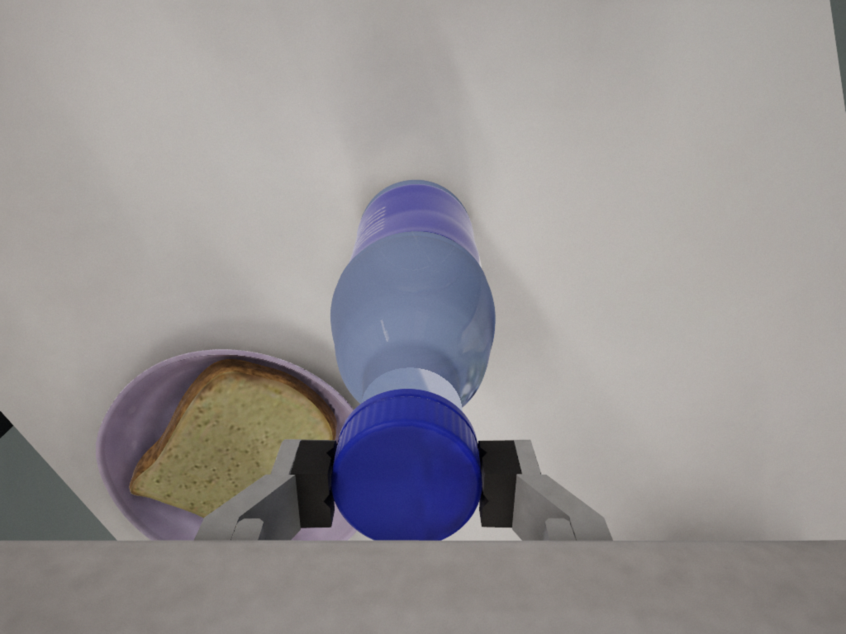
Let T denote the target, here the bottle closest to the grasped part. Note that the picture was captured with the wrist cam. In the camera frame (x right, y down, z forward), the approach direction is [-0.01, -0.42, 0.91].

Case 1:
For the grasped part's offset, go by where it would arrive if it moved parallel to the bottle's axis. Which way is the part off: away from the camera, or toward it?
toward
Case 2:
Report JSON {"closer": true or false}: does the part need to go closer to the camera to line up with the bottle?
{"closer": false}
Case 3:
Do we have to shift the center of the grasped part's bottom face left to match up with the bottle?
no
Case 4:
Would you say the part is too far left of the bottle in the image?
Yes
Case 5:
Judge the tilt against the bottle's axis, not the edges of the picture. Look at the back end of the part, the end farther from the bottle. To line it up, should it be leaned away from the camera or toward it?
Away
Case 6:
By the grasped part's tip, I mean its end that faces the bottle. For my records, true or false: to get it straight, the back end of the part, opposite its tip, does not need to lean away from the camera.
False
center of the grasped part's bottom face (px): (407, 451)
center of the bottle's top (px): (412, 411)
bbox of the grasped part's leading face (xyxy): [338, 388, 478, 509]
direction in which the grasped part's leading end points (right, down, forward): [0.00, -0.32, 0.95]
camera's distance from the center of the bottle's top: 20.5 cm
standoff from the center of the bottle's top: 30.3 mm
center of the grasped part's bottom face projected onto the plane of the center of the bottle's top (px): (408, 394)
